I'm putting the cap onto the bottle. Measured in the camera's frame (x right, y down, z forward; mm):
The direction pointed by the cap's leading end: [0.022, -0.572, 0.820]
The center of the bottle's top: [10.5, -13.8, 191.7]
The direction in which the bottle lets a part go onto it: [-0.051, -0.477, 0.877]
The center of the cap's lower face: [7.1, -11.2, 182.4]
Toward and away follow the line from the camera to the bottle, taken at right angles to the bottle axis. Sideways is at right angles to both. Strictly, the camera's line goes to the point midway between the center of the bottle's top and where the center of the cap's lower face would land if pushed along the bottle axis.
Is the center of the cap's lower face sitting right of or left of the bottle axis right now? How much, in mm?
3 mm left

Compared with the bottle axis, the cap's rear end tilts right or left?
left

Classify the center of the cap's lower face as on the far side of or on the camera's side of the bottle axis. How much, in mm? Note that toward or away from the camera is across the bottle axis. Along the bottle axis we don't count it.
3 mm to the camera's side

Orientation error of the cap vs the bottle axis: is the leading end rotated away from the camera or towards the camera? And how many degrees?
5° towards
